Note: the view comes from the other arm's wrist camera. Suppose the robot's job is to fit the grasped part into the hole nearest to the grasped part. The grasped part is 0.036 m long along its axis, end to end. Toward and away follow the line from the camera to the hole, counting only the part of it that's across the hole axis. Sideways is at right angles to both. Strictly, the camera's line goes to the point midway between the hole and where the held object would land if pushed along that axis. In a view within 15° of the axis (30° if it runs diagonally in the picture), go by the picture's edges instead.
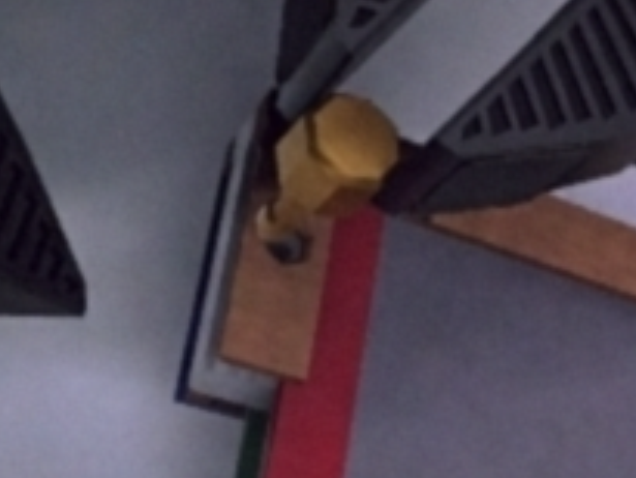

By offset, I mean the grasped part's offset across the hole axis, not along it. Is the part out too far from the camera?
No

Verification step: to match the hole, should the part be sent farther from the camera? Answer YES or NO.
YES

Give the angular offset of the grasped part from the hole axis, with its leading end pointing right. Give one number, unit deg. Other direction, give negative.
-1

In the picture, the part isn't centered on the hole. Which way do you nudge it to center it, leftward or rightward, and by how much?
Rightward, 3.2 mm
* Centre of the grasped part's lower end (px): (265, 233)
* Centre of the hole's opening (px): (286, 239)
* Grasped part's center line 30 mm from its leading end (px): (339, 156)
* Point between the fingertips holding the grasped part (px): (366, 127)
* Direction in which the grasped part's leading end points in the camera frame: [-0.57, 0.29, 0.77]
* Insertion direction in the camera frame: [-0.55, 0.30, 0.78]
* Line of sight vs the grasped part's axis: 32°
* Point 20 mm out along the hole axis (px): (330, 191)
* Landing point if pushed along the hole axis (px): (252, 248)
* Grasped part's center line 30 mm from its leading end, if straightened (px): (334, 155)
